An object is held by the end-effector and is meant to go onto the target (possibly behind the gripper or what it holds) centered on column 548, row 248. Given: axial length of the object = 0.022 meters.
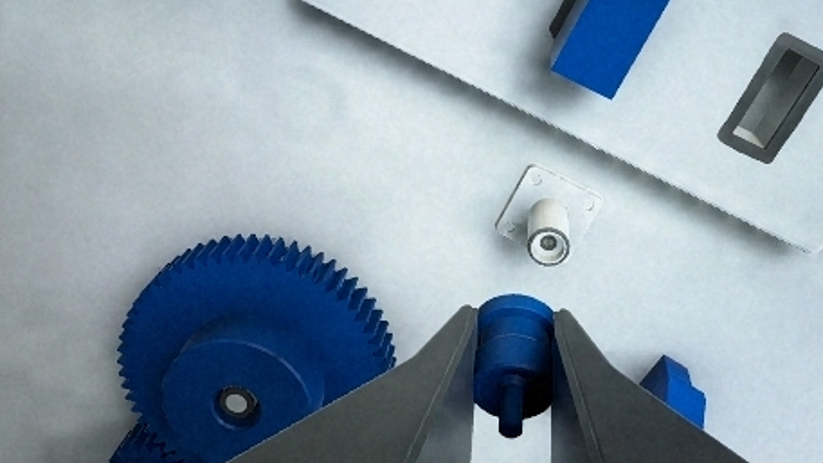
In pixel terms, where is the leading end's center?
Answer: (515, 323)
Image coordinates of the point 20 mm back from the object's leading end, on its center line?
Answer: (511, 420)
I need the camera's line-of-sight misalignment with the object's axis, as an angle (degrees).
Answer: 46°
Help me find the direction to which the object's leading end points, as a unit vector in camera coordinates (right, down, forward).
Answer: [0.08, -0.54, 0.84]
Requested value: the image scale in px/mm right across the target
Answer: 5.1
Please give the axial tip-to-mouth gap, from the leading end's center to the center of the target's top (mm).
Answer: 23.9 mm
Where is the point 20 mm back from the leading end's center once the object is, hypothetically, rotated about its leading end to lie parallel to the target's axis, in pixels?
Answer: (511, 394)
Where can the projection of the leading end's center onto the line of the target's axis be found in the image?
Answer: (549, 311)
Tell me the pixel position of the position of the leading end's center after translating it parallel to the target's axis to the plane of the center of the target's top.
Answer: (519, 258)
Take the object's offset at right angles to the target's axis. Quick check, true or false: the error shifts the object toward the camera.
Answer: False
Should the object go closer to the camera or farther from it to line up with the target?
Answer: Closer
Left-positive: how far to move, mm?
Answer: -5.7 mm
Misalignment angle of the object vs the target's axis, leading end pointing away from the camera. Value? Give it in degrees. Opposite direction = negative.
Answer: -15
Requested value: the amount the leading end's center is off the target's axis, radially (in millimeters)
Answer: 6.3 mm
